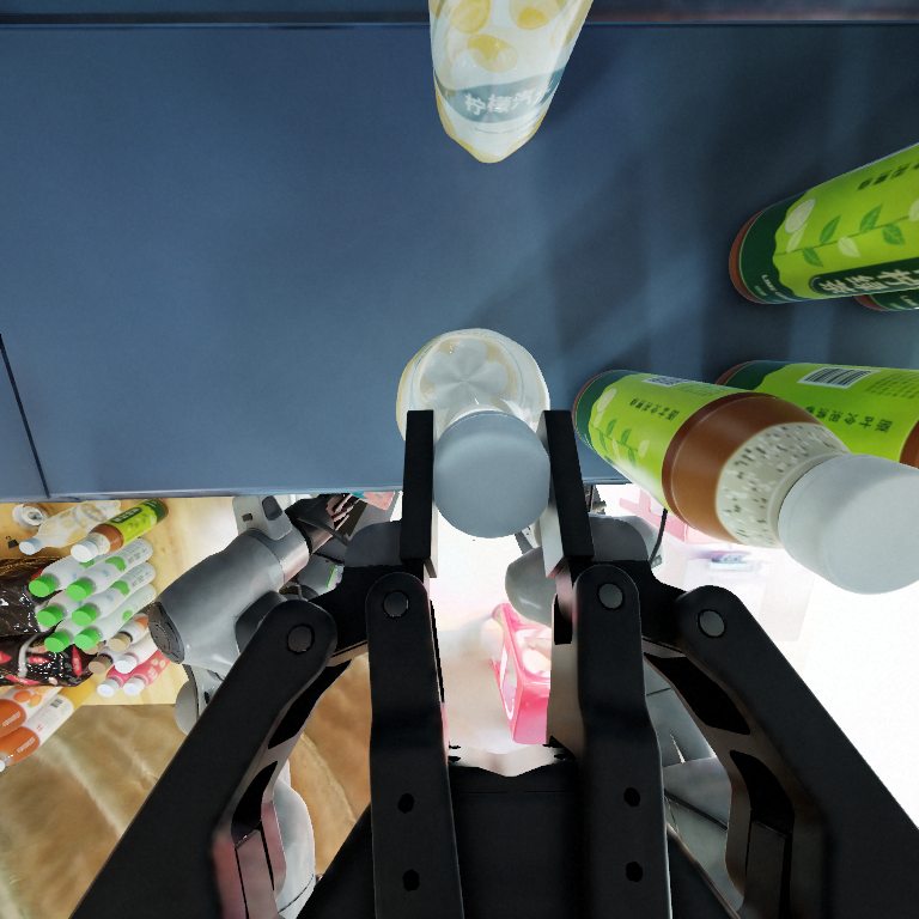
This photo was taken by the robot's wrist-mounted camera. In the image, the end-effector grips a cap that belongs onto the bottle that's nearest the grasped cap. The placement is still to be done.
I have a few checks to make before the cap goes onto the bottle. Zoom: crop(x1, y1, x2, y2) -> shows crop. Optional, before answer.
crop(400, 380, 570, 550)
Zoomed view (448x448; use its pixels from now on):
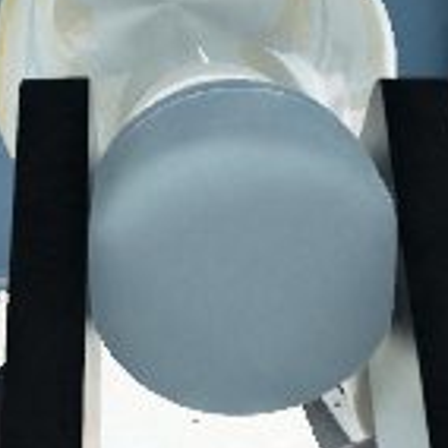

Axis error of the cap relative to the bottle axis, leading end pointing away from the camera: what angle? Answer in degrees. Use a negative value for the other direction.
-5

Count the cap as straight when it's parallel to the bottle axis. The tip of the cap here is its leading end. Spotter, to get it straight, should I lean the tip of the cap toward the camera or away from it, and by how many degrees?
Away from the camera, 5°

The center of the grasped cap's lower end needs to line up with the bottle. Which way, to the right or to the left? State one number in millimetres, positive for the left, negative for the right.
0
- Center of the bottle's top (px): (221, 181)
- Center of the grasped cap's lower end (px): (231, 219)
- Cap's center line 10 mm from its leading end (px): (241, 261)
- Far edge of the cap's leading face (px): (262, 344)
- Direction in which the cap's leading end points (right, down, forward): [-0.02, -0.38, 0.93]
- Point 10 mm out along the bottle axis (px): (227, 208)
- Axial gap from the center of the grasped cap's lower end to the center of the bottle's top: 5 mm
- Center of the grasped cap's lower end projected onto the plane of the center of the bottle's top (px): (228, 206)
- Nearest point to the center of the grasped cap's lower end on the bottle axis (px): (224, 193)
